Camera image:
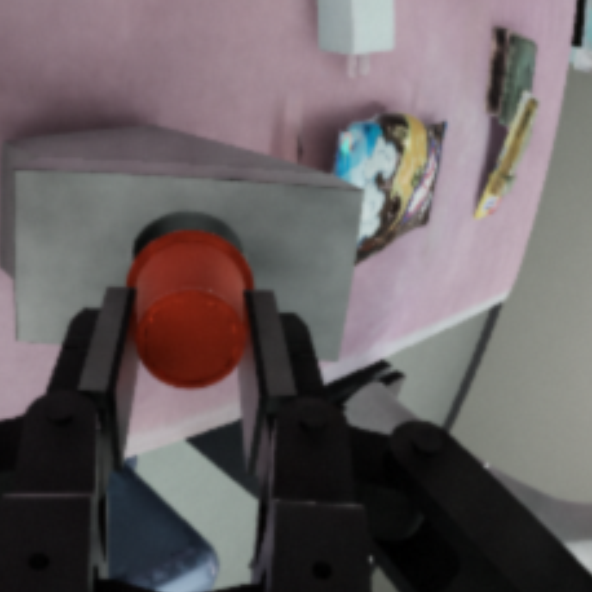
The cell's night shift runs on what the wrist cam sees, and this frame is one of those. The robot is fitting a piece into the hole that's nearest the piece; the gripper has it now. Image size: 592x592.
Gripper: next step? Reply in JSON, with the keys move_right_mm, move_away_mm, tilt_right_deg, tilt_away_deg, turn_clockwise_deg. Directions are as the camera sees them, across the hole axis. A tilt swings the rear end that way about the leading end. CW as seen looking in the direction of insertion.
{"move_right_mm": -0.5, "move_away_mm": -0.3, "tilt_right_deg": 0, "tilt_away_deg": -1, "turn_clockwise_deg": 0}
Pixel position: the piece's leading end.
[190, 291]
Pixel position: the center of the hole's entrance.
[187, 271]
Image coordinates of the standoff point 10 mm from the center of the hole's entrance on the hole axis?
[187, 282]
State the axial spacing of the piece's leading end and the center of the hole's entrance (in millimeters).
16 mm
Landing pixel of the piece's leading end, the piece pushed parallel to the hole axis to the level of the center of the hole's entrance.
[189, 272]
